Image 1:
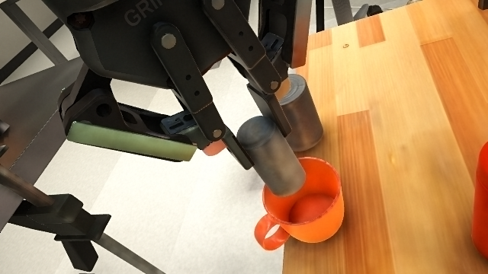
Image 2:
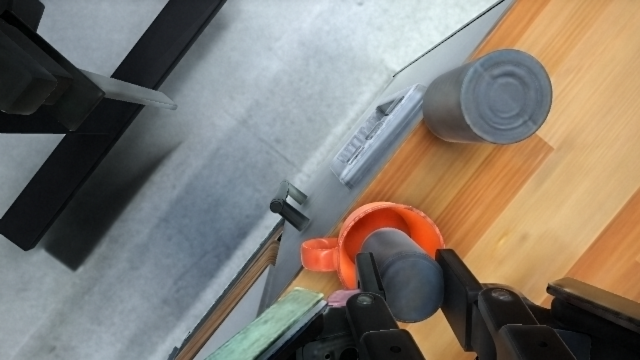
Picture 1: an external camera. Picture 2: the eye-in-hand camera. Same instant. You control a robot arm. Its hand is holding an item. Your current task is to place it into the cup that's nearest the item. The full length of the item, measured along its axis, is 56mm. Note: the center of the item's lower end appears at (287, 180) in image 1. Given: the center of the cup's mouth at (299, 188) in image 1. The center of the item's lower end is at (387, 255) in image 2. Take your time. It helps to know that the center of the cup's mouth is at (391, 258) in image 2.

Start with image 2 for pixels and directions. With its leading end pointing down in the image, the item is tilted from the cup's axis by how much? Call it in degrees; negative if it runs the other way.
3

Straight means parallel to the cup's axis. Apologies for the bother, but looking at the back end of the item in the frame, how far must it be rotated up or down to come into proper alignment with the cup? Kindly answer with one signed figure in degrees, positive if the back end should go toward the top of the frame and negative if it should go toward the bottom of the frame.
-3°

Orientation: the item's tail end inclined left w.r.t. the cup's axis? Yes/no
yes

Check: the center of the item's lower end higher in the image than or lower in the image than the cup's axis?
higher

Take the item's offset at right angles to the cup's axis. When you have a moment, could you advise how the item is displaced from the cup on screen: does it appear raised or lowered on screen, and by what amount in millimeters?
Raised, 4.6 mm

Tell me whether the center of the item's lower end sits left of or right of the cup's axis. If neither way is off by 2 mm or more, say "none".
left

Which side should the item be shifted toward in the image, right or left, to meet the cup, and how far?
Right, 4.0 mm

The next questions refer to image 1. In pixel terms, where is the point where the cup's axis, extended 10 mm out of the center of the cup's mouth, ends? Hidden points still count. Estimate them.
(295, 180)

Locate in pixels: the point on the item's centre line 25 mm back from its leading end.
(273, 159)

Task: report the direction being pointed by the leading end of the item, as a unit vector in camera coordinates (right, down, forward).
[0.46, 0.66, 0.60]

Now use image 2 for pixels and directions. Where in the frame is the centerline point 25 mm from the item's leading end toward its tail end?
(396, 268)

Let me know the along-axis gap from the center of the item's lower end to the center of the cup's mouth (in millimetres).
9.3

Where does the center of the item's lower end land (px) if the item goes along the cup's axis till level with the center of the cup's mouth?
(383, 250)

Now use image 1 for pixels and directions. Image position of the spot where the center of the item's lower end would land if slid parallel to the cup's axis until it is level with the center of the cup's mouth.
(291, 188)
